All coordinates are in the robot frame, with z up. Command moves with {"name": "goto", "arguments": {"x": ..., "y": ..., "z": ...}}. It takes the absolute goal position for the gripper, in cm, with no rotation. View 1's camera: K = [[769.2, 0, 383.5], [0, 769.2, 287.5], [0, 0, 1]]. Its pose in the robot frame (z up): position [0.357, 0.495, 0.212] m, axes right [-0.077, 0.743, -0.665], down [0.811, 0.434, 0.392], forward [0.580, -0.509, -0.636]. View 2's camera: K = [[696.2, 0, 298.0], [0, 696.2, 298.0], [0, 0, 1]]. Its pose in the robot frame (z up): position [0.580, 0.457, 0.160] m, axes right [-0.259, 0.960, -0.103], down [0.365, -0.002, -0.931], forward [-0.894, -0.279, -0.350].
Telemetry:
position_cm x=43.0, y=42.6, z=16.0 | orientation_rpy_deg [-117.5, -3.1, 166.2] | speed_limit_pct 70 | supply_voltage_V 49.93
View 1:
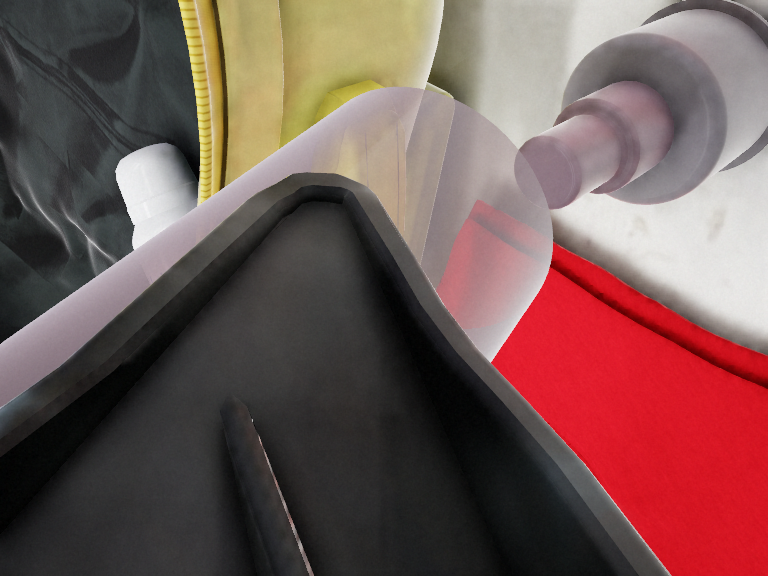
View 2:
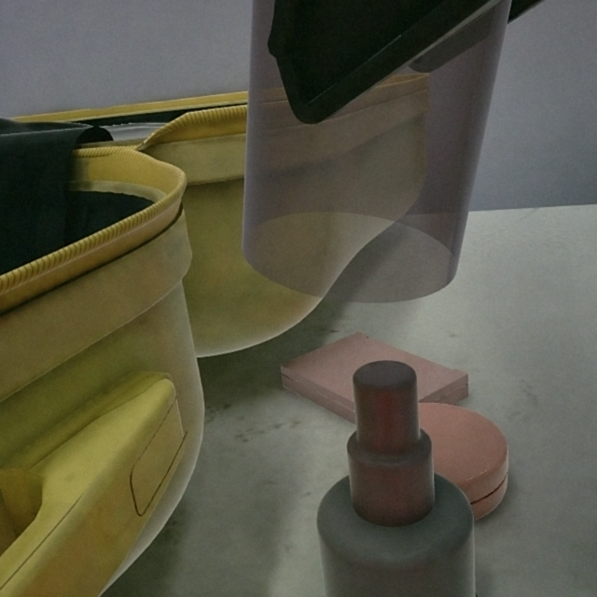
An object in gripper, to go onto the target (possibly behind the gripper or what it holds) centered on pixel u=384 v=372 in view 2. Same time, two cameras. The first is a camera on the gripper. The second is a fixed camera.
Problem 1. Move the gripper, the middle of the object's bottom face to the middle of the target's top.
{"name": "goto", "arguments": {"x": 42.9, "y": 43.2, "z": 12.8}}
